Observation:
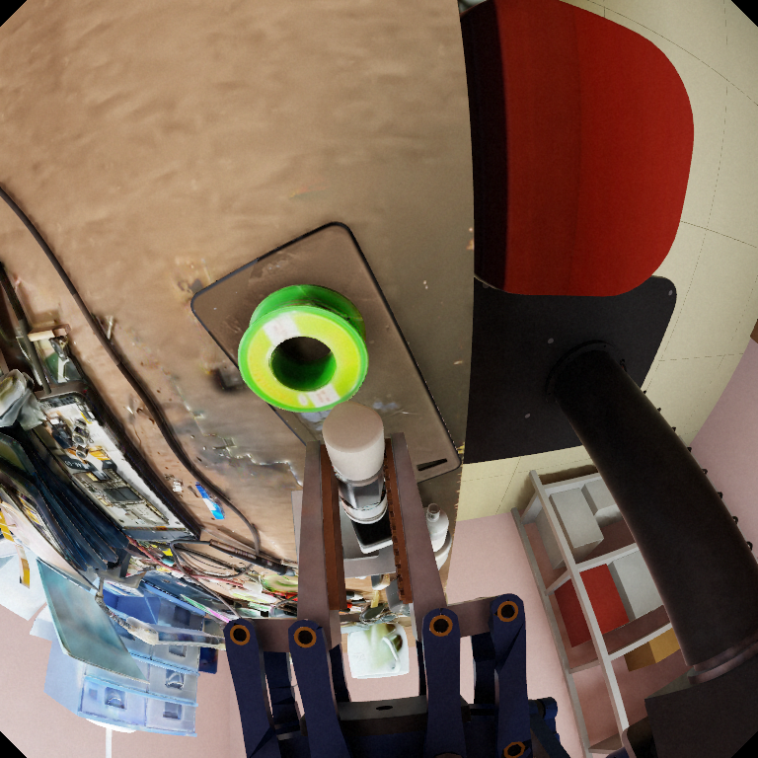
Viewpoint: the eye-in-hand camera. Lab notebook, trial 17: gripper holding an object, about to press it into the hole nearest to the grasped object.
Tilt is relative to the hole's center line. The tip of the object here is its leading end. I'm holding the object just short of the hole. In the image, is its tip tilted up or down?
Down
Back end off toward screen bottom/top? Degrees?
Toward screen top, 17°
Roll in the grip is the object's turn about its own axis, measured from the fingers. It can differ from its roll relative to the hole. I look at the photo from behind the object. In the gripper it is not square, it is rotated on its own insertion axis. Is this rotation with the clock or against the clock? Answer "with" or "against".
against
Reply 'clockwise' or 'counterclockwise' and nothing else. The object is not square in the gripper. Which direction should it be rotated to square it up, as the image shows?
clockwise
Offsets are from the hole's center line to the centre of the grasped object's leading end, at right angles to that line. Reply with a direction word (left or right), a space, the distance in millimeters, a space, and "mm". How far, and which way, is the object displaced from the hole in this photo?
right 9.3 mm
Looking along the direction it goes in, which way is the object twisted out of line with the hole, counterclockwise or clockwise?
It's twisted 13° counterclockwise out of line.
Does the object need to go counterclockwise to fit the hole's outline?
No
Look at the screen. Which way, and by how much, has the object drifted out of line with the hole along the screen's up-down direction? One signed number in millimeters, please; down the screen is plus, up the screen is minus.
-2.4 mm
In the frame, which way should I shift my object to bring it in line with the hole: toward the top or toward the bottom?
bottom
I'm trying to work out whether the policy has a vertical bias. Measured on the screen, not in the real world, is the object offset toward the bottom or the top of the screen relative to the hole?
Top
